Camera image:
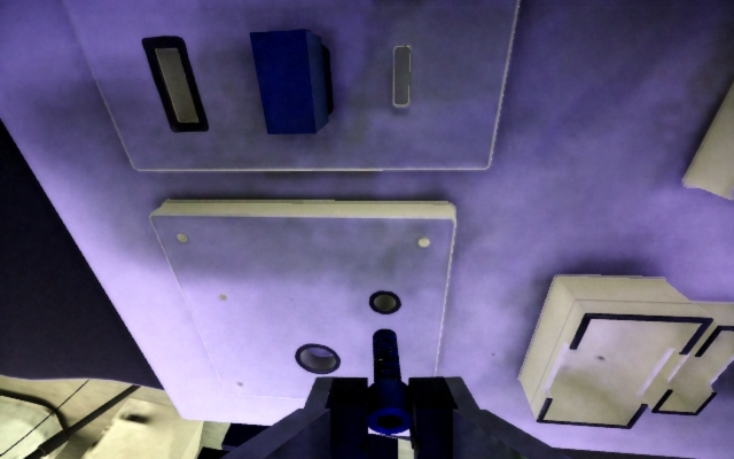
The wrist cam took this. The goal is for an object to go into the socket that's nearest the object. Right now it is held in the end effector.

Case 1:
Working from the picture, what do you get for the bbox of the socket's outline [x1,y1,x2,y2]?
[374, 294, 395, 311]
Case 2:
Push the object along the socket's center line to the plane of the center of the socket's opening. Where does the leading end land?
[385, 299]
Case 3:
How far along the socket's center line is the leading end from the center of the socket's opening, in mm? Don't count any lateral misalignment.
18.1 mm
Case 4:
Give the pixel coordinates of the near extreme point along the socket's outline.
[385, 294]
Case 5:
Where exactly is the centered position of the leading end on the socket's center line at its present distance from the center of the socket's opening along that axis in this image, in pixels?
[383, 339]
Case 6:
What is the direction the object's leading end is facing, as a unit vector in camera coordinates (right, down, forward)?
[0.00, -0.49, 0.87]
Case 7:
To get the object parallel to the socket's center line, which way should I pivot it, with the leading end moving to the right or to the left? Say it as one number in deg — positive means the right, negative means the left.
5
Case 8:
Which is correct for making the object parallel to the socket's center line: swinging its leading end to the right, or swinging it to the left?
right
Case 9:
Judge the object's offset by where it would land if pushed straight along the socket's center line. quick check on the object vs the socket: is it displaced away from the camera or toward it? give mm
toward the camera, 2.0 mm
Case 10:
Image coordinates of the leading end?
[384, 335]
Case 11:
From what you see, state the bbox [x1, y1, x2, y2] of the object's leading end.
[372, 327, 396, 344]
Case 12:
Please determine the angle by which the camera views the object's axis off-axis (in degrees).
49 deg
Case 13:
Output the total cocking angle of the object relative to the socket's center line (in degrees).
5 deg
